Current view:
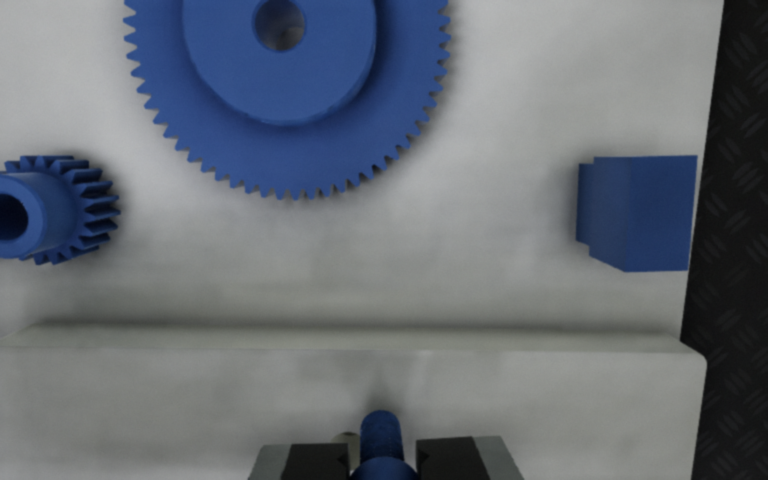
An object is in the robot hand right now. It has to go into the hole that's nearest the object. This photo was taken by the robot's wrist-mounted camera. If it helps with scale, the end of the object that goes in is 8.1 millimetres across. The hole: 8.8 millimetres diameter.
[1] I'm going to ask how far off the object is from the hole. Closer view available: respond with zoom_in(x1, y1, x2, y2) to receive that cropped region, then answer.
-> zoom_in(260, 280, 460, 480)
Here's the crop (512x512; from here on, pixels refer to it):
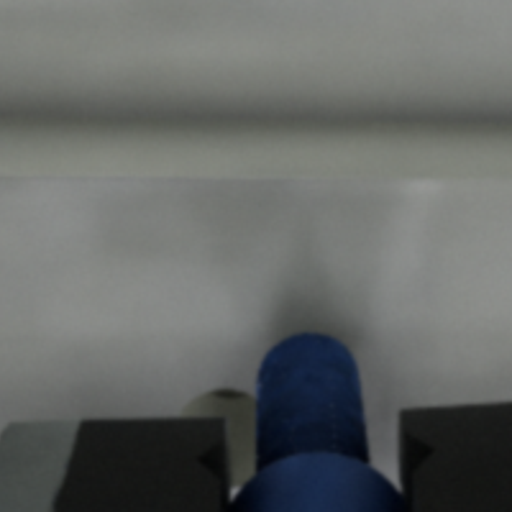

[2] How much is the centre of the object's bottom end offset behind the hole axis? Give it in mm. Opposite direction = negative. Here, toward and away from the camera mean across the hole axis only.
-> -7.6

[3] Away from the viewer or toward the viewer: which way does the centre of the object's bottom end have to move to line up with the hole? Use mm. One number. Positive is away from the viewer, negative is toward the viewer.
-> 7.6

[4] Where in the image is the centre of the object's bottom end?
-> [307, 376]

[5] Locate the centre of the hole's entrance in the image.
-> [225, 440]

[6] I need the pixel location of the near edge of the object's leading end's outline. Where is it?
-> [309, 328]

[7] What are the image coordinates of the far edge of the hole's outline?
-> [224, 488]

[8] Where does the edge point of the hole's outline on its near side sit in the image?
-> [226, 391]

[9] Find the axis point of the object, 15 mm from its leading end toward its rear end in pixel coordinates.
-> [314, 492]

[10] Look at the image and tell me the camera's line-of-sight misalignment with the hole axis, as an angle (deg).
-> 33 deg

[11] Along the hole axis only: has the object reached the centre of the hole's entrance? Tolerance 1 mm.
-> no

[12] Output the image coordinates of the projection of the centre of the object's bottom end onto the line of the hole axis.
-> [223, 461]

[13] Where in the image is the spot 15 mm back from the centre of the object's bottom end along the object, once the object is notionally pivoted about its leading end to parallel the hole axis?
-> [312, 494]

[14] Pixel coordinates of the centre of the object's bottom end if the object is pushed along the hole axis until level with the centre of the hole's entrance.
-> [307, 357]
